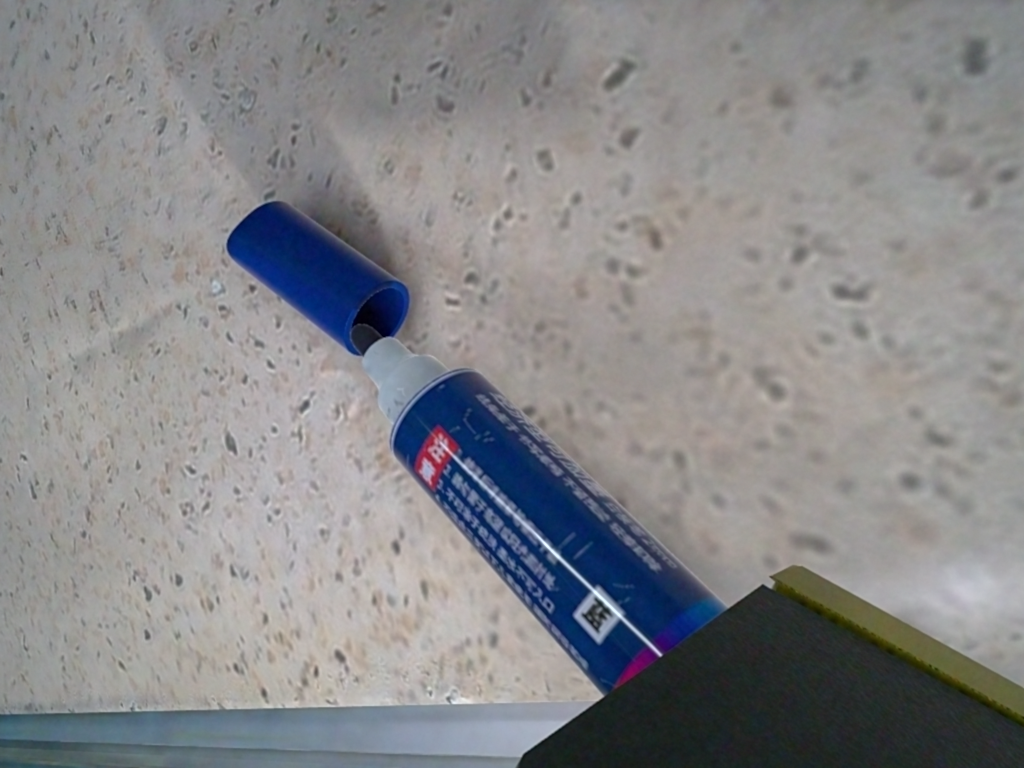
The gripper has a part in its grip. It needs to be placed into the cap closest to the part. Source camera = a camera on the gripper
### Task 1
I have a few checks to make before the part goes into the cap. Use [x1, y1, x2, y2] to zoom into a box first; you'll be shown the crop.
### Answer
[230, 160, 550, 480]
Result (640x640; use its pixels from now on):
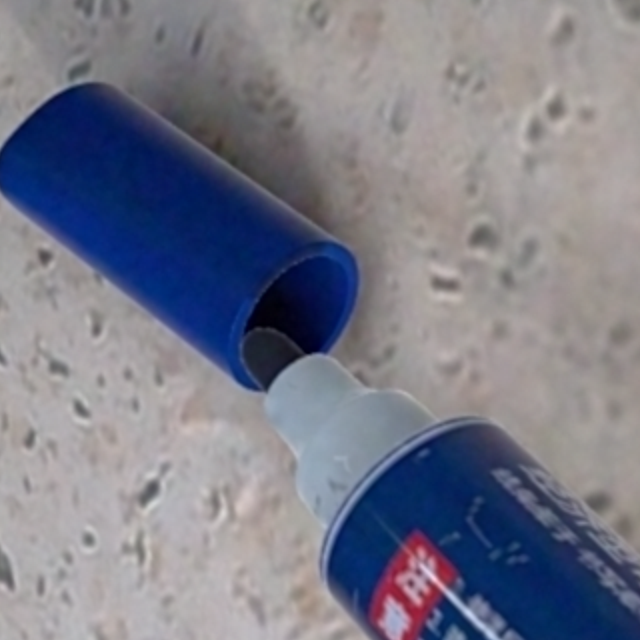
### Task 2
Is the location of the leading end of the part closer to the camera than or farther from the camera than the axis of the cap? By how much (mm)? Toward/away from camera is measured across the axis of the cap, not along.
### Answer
Closer, 9 mm
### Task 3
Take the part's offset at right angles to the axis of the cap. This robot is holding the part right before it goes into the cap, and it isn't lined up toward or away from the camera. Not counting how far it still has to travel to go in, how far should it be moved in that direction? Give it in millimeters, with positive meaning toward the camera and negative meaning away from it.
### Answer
-9 mm
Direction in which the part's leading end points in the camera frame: [-0.63, -0.60, 0.50]
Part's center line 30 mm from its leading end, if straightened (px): (509, 534)
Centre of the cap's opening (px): (296, 318)
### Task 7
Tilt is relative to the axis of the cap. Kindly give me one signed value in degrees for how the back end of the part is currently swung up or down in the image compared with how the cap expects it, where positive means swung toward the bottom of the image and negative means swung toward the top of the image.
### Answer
+7°
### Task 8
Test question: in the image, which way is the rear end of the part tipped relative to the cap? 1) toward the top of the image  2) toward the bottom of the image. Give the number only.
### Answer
2
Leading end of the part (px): (249, 336)
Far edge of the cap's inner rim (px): (327, 342)
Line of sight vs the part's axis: 51 degrees
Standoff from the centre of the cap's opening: 4 mm
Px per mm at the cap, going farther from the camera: 6.4
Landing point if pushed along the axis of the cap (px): (220, 314)
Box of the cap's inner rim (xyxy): [242, 256, 348, 378]
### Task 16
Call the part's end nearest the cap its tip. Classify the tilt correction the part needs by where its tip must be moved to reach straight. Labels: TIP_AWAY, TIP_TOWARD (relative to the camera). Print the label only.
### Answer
TIP_TOWARD
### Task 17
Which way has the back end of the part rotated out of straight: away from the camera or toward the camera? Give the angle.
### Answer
Toward the camera, 5°
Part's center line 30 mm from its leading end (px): (467, 562)
